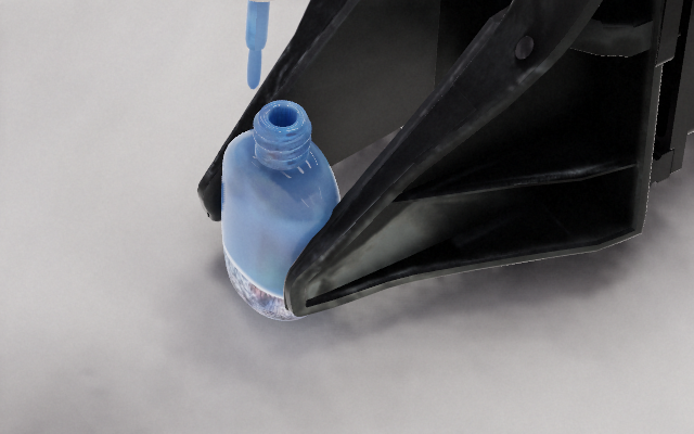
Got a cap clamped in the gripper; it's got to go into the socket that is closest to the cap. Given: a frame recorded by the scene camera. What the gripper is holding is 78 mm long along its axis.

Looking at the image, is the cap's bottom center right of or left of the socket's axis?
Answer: Left
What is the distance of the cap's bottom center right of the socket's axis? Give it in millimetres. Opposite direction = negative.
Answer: -6.6
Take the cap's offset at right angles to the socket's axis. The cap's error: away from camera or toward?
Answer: Away from the camera.
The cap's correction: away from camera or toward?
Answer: Toward the camera.
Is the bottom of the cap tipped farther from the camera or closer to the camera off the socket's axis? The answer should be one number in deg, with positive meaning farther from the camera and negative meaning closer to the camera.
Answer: 4.7
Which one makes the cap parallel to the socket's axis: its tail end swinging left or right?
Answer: Left
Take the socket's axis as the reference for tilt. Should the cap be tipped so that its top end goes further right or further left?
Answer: left
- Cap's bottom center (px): (252, 87)
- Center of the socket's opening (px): (282, 116)
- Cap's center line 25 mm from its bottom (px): (258, 6)
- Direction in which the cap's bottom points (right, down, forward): [-0.07, 0.65, 0.76]
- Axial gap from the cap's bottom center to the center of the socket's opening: 1.9 mm
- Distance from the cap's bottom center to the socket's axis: 9.8 mm
